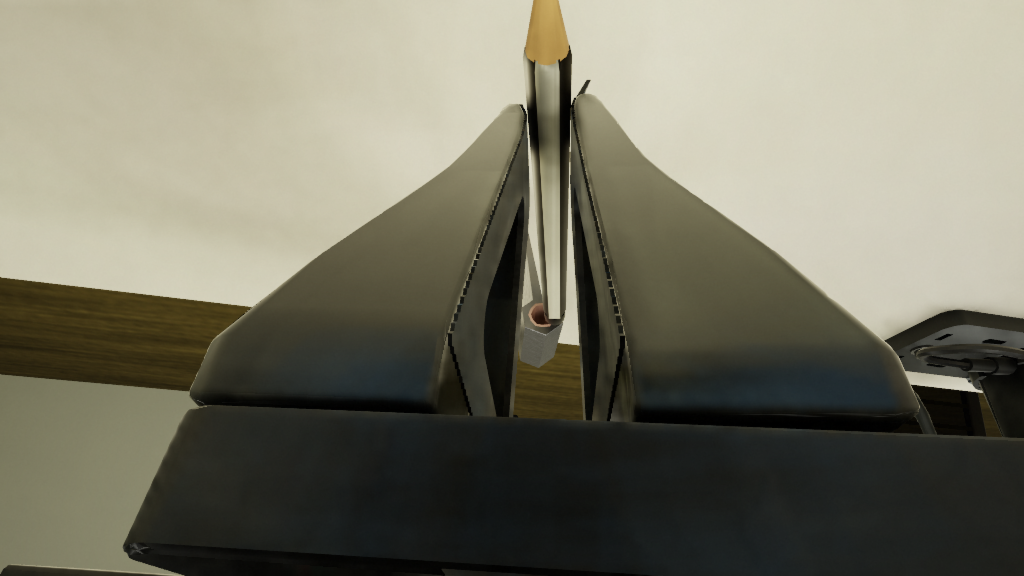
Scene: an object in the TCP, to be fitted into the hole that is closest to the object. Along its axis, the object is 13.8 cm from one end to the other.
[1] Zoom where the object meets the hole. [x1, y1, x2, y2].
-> [510, 250, 610, 350]
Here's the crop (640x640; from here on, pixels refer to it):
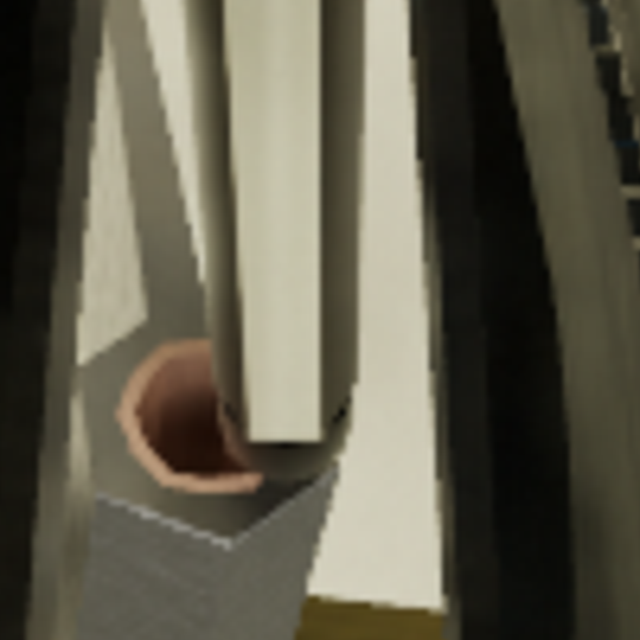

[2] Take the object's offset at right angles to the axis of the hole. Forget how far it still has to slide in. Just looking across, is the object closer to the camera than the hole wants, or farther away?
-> closer

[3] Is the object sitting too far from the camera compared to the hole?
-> No

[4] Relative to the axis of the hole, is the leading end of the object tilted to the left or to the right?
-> right

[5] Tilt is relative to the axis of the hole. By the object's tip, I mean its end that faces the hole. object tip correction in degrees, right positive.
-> -5.6

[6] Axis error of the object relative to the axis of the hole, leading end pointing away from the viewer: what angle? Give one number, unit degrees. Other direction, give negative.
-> 7.5

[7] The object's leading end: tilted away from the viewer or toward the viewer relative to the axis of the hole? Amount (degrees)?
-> 7.5° away

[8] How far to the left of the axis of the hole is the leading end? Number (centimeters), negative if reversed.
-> -0.5

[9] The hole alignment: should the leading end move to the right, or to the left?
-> left
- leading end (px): (286, 426)
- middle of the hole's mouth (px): (207, 415)
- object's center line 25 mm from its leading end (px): (281, 251)
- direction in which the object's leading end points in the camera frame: [0.08, 0.40, 0.91]
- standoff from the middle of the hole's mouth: 0.2 cm
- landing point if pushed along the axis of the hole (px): (282, 443)
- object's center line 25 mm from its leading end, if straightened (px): (340, 205)
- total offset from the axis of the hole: 0.5 cm
